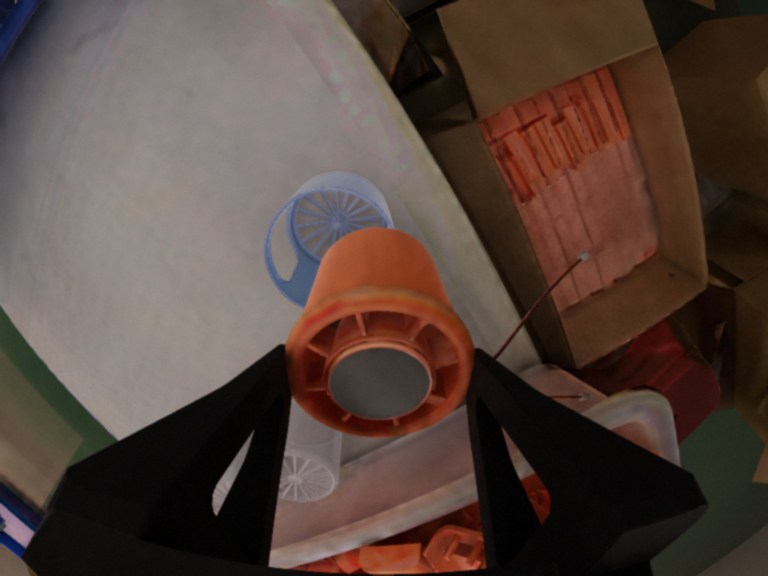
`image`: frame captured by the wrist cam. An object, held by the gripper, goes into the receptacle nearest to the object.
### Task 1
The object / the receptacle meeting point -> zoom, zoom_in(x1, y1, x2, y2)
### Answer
zoom_in(210, 130, 530, 450)
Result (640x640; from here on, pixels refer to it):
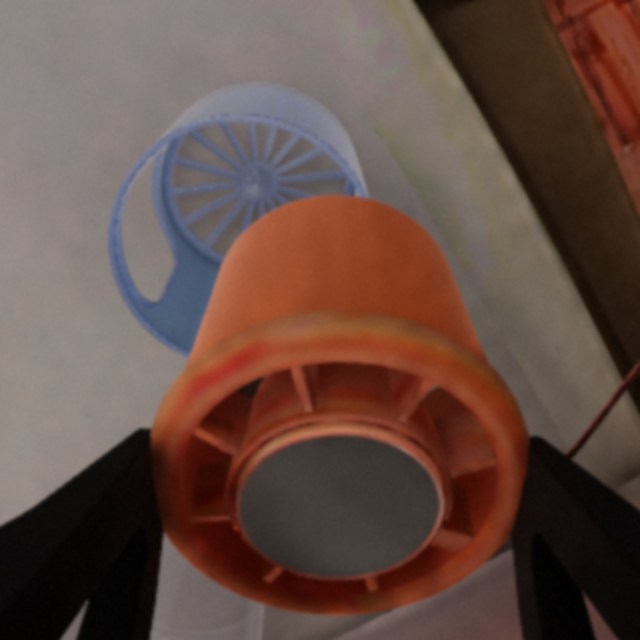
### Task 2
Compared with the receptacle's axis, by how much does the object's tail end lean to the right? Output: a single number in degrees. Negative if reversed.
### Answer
-1
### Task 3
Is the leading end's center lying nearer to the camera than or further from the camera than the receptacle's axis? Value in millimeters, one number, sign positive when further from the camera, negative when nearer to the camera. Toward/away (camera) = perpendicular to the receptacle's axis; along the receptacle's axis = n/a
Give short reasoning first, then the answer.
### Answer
Leading end at (335, 306), receptacle at (241, 250)
Gap along the axis ≈ 4.4 mm
Pushed straight in, it lands at (334, 298)
Its miss has a component of 41.1 px further from the camera
Scale that way ≈ 4.49 px/mm
Offset = 41.1 / 4.49 = 9.2 mm
=> 9.2
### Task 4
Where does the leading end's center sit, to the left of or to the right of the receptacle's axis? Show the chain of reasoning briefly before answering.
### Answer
Leading end at (335, 306), receptacle at (241, 250)
Gap along the axis ≈ 4.4 mm
Pushed straight in, it lands at (334, 298)
Its miss has a component of 97.0 px to the right
Scale that way ≈ 4.84 px/mm
Offset = 97.0 / 4.84 = 20.0 mm
=> Right
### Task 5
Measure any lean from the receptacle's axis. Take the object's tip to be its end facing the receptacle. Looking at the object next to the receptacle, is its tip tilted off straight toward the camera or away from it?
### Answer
Its tip is tilted off toward the camera.
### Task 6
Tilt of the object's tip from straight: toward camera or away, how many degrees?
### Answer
Toward, 6°
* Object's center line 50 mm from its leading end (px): (338, 471)
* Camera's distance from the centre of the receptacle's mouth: 16.0 cm
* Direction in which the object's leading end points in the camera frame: [-0.02, -0.51, 0.86]
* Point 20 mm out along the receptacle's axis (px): (231, 288)
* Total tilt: 6°
